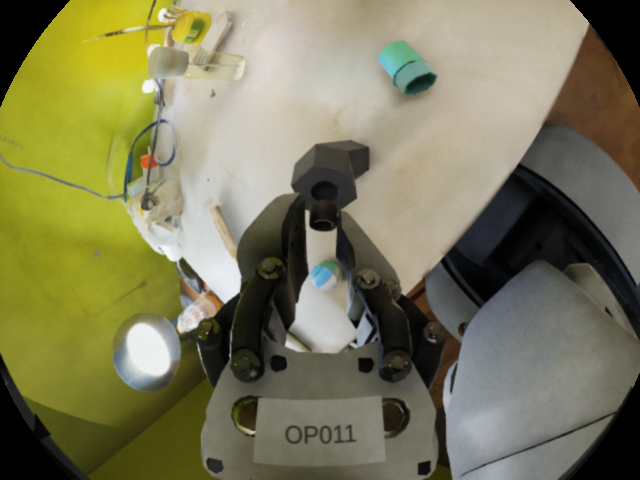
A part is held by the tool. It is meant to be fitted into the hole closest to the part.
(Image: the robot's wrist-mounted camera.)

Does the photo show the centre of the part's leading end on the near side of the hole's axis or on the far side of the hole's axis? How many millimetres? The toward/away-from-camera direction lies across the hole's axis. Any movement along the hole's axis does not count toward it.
3.4 mm to the near side
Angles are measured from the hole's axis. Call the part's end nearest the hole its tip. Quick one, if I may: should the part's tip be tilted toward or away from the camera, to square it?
Away
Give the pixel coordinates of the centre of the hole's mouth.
[324, 192]
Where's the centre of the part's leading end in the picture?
[323, 208]
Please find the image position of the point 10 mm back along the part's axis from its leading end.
[323, 223]
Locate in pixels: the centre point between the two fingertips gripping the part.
[323, 212]
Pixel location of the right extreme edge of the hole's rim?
[338, 192]
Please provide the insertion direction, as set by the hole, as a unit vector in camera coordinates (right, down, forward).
[0.03, -0.78, 0.62]
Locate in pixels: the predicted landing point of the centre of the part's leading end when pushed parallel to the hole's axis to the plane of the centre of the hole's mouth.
[323, 188]
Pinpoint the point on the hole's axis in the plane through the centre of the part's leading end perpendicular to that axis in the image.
[324, 212]
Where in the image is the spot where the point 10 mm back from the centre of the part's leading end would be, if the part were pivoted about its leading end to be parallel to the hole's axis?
[323, 221]
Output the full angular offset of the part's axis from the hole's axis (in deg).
12
